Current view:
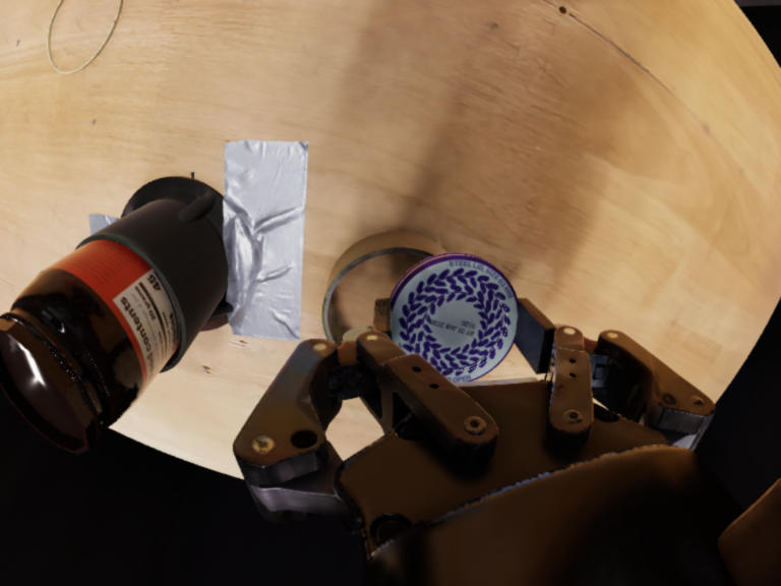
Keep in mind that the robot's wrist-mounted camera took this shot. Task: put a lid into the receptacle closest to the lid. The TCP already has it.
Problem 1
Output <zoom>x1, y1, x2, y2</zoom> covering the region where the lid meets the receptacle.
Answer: <zoom>210, 110, 630, 530</zoom>
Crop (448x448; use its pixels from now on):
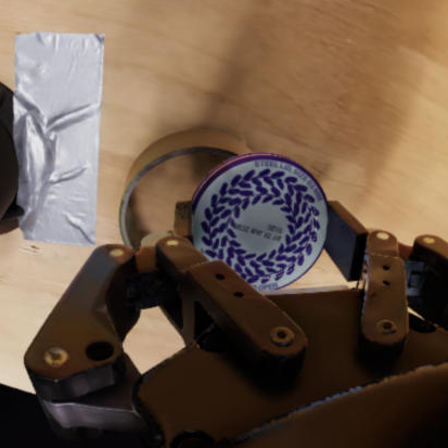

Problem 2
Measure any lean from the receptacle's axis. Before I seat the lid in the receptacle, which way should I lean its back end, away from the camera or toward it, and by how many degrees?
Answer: Away from the camera, by 12 degrees.

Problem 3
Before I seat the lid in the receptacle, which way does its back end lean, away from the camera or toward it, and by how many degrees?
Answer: Toward the camera, by 12 degrees.

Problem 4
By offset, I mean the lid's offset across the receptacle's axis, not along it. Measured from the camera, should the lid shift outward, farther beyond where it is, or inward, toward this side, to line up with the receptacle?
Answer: Outward

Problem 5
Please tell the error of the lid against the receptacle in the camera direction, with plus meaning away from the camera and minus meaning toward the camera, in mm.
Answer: -4.1 mm
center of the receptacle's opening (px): (199, 224)
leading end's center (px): (258, 223)
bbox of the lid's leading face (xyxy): [186, 151, 325, 286]
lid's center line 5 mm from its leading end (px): (260, 226)
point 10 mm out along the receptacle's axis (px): (200, 234)
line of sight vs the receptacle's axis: 31 deg
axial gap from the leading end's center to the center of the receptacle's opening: 18.3 mm
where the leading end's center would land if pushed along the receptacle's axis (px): (251, 204)
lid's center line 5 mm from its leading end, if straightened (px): (260, 228)
